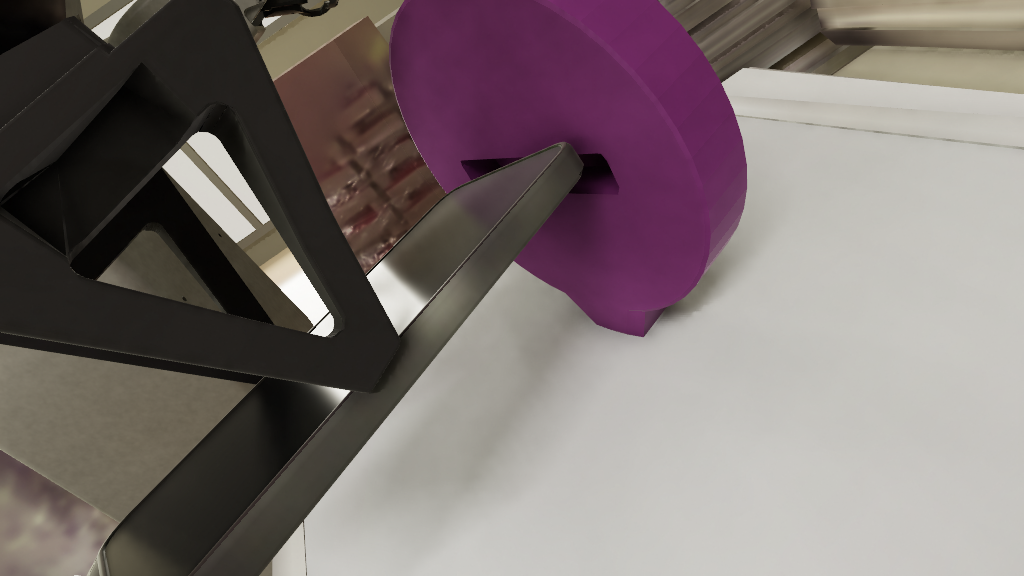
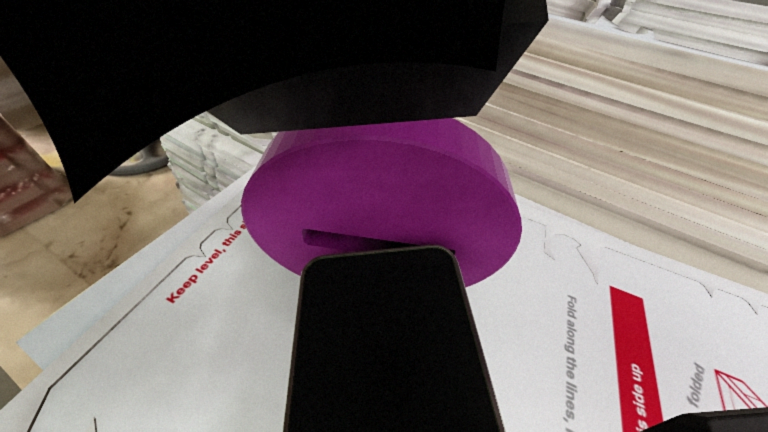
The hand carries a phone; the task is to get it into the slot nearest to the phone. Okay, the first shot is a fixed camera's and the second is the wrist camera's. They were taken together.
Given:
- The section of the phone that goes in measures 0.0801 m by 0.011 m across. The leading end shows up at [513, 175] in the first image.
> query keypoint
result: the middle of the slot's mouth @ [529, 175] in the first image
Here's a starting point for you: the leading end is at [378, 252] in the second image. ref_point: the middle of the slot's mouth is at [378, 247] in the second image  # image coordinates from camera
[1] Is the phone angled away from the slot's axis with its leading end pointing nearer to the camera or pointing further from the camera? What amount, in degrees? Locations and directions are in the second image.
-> 1.1° further

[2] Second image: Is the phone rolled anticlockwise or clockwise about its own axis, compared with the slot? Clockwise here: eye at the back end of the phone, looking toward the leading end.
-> Anticlockwise

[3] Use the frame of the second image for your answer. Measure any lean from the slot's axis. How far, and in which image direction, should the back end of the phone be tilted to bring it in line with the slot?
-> 9.6° to the left

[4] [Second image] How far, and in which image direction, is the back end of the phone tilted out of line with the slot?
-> 9.6° to the right

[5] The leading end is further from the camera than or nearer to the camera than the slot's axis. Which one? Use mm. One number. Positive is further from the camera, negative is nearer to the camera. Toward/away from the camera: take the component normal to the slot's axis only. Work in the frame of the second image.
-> -4.8

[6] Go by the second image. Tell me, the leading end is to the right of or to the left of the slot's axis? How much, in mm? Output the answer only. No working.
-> 0.2 mm right
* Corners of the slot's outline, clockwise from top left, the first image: [458, 160], [603, 153], [622, 194], [478, 191]
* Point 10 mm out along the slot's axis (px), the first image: [513, 191]
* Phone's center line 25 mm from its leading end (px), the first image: [476, 216]
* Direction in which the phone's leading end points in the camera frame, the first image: [0.53, -0.68, 0.50]
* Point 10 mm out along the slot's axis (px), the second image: [376, 263]
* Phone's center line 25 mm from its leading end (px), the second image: [381, 297]
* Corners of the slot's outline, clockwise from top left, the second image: [301, 228], [457, 250], [447, 264], [304, 244]
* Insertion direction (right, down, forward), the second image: [0.09, -0.78, 0.62]
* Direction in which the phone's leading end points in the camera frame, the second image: [-0.08, -0.78, 0.62]
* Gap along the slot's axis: 6.4 mm
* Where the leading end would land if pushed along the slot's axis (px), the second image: [379, 242]
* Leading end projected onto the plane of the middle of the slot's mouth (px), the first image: [524, 165]

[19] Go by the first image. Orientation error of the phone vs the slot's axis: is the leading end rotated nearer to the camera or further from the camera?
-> Further

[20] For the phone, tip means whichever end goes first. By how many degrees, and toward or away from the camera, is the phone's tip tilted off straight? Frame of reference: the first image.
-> 9.2 degrees, away from the camera.
